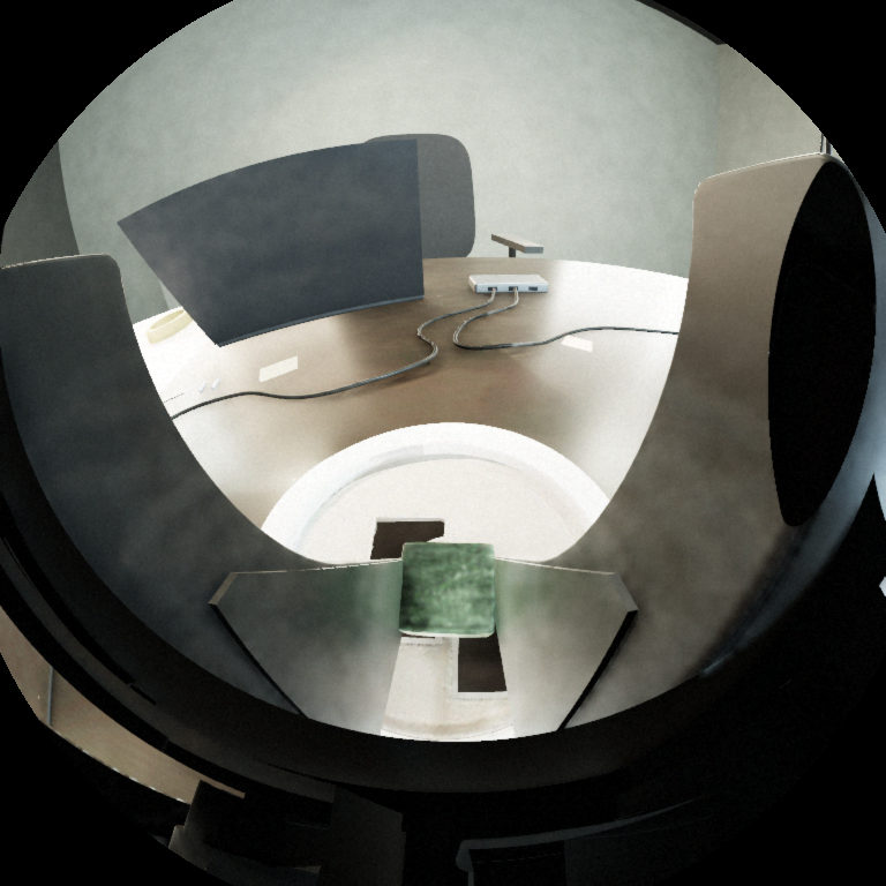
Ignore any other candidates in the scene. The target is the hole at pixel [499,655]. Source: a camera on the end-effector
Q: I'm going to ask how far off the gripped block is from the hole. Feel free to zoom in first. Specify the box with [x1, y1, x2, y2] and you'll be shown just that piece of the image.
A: [310, 460, 610, 760]
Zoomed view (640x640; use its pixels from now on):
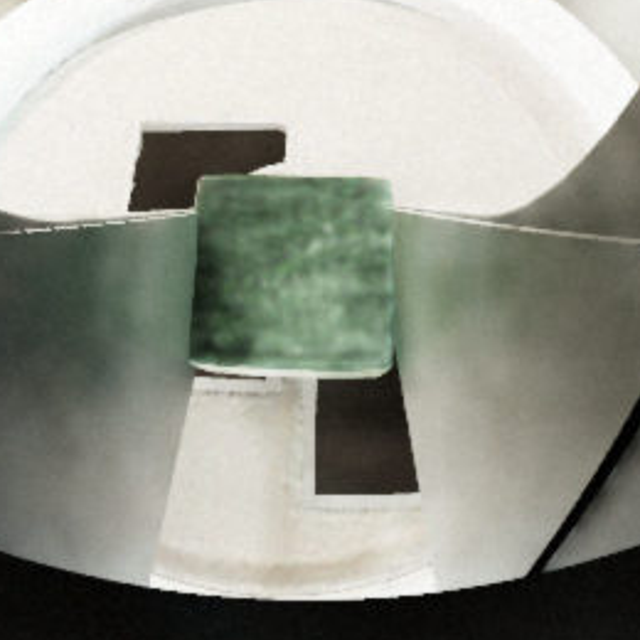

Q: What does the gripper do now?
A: Swing the gripped block's tail end 11 degrees up in the image, pivoting on its bottom. Twist it 3 degrees counterclockwise, as seen from its tail end. Shift the gripped block 18.7 mm right and 21.4 mm down in the image. Then guide it straight in.
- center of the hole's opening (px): (404, 416)
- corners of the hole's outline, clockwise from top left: (300, 334), (491, 322), (512, 493), (303, 511)
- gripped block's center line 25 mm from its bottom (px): (291, 274)
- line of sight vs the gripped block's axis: 9 degrees
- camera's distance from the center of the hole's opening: 13.9 cm
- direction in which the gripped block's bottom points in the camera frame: [0.06, 0.57, 0.82]
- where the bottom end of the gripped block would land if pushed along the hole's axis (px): (298, 314)
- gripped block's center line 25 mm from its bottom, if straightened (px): (296, 244)
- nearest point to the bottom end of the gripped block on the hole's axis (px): (410, 407)
